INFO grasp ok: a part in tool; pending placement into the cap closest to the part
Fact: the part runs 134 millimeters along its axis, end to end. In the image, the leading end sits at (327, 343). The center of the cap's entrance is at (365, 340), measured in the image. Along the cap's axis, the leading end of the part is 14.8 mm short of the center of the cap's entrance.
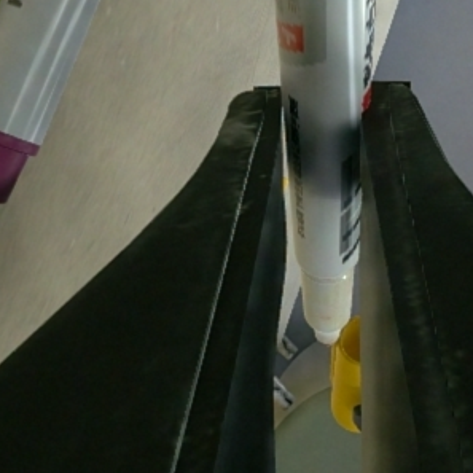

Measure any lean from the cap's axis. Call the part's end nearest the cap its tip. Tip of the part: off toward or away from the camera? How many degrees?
Toward, 2°
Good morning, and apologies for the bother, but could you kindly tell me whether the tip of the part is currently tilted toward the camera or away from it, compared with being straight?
Toward
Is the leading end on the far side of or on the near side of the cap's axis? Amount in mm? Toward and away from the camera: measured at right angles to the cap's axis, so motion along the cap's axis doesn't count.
Near side, 7.3 mm
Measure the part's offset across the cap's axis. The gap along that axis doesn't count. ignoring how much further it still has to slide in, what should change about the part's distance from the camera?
make it farther
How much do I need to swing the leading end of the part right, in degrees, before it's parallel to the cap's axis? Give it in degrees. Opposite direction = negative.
-1
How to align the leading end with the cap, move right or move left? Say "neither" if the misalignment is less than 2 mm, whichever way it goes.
Right
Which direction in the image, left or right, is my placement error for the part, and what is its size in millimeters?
Left, 7.0 mm
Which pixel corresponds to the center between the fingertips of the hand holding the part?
(322, 186)
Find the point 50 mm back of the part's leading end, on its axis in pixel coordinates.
(326, 190)
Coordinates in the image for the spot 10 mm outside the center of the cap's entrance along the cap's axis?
(367, 320)
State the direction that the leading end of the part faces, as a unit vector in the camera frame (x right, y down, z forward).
[0.05, 0.60, 0.80]
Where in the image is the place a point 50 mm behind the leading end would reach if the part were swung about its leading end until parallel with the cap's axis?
(331, 202)
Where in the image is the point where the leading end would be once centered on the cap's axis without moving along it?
(368, 309)
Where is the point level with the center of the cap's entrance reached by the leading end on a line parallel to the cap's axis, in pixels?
(326, 372)
